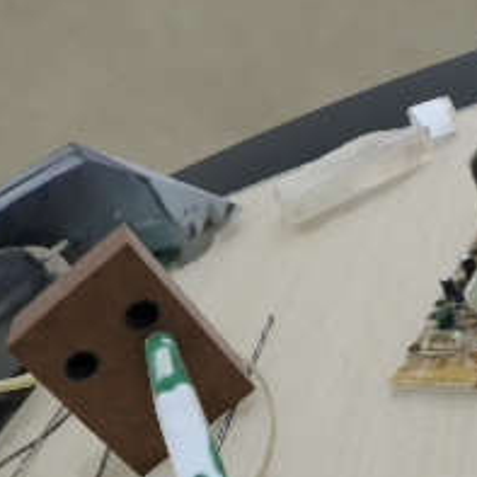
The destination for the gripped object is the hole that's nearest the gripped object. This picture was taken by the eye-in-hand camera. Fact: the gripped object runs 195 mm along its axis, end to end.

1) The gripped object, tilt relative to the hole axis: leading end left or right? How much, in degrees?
1° left
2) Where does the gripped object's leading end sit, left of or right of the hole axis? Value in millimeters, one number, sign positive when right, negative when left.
3.7
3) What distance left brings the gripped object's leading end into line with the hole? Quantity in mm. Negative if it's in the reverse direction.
3.7
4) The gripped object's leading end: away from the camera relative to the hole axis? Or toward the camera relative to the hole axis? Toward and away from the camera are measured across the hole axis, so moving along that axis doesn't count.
away
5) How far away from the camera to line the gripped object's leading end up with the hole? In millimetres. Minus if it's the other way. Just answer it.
-7.9
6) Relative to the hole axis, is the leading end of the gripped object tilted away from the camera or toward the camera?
toward
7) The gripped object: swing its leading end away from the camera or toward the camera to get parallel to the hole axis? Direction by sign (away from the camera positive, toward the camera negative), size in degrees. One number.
5
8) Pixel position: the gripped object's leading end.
(158, 343)
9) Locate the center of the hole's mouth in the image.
(141, 315)
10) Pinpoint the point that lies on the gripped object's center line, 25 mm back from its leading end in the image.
(168, 376)
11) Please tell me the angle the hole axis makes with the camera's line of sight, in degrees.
20
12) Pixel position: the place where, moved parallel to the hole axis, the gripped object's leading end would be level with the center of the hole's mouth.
(155, 332)
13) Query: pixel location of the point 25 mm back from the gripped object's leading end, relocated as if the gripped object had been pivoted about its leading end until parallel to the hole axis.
(166, 371)
